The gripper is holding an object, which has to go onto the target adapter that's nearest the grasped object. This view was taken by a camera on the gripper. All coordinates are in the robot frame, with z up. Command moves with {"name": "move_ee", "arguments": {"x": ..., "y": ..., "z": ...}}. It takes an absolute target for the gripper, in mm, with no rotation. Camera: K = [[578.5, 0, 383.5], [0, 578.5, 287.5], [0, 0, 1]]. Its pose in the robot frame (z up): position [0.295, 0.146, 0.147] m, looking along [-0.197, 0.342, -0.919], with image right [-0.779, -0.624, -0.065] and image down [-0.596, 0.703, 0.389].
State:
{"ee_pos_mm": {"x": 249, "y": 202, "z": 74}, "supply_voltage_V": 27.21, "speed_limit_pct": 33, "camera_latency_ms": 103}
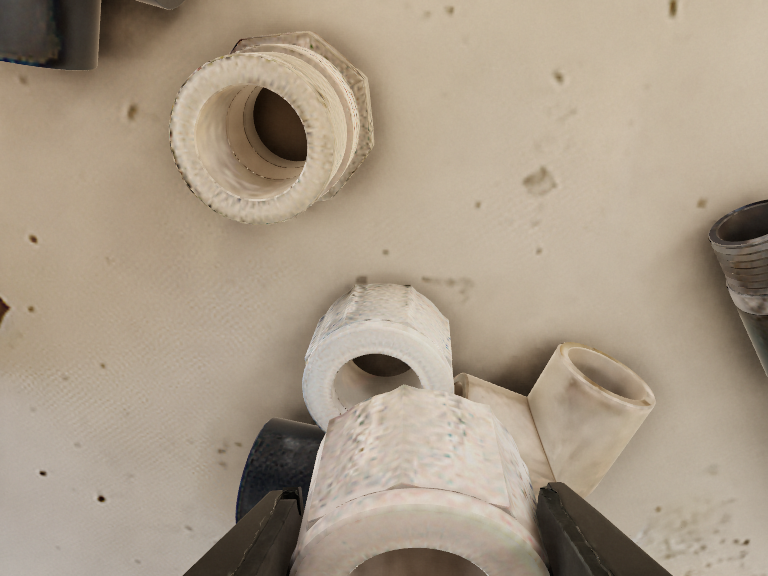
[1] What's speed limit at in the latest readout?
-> 33%

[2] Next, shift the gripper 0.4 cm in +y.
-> {"name": "move_ee", "arguments": {"x": 249, "y": 206, "z": 74}}
